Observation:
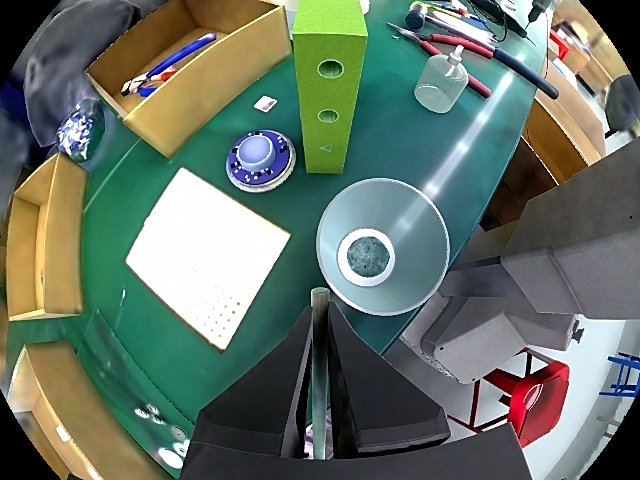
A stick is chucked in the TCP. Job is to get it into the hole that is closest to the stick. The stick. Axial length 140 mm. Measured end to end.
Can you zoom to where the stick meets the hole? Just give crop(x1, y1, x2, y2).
crop(120, 90, 450, 420)
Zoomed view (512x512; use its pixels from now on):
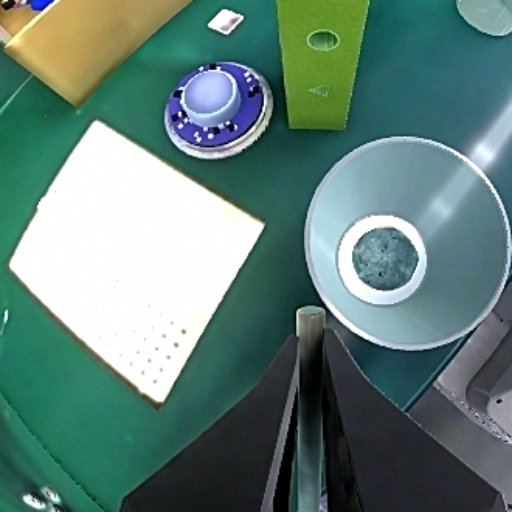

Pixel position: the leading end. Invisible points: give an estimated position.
(311, 309)

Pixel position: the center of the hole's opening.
(323, 40)

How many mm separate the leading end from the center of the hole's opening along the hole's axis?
95 mm

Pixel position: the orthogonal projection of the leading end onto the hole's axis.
(319, 309)

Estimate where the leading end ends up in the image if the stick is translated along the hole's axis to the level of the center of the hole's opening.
(317, 40)

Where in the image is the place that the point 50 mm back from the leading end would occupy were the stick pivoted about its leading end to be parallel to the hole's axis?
(307, 469)

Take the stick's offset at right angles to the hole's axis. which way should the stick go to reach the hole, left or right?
right

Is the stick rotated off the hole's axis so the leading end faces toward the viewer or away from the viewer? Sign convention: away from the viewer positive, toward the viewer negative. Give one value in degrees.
-19.0

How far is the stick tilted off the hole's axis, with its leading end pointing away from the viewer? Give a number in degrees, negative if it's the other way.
-19.0
